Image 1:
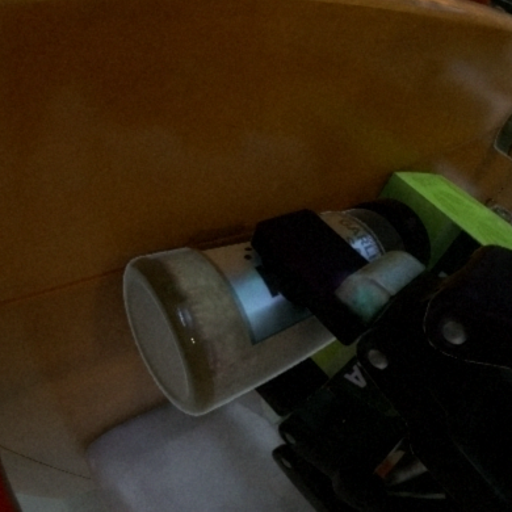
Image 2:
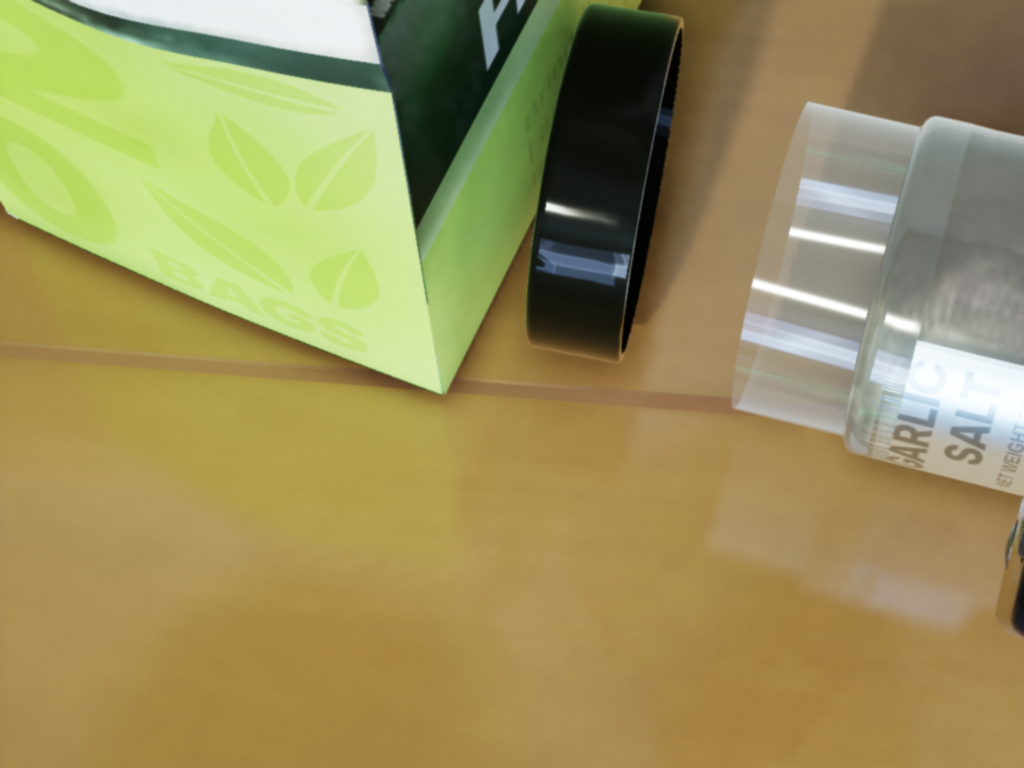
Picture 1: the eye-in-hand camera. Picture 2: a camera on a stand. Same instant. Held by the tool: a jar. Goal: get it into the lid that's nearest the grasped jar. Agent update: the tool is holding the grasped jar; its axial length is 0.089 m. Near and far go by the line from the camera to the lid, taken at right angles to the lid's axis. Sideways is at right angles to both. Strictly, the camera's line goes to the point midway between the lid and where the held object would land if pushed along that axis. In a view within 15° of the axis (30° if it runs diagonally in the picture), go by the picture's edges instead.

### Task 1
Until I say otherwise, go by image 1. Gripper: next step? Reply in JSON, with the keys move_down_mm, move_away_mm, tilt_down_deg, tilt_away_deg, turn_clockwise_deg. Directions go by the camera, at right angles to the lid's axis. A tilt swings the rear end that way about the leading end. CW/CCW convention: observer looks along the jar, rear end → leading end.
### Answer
{"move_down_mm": -0.1, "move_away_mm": 9.0, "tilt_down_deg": 0, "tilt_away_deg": 6, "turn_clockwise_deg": 0}
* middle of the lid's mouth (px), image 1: (374, 250)
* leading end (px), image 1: (363, 256)
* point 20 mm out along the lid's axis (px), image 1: (344, 264)
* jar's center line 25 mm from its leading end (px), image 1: (323, 275)
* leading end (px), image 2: (771, 256)
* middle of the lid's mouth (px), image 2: (652, 192)
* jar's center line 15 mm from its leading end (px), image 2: (889, 284)
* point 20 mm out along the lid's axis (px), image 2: (805, 219)
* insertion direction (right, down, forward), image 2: [-0.98, -0.18, 0.09]
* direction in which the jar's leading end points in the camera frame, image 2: [-0.95, -0.24, 0.17]
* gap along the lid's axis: 17 mm
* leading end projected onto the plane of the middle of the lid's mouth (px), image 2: (641, 233)
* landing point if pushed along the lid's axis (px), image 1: (388, 244)
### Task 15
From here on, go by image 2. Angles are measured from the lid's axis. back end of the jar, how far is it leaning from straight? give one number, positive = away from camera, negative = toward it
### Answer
-5°
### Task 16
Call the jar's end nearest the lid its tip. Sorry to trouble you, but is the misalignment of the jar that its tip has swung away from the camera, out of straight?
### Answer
Yes
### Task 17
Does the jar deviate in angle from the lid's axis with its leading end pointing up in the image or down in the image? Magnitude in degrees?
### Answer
3 degrees up
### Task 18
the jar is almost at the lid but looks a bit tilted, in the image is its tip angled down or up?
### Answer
its tip is angled up.
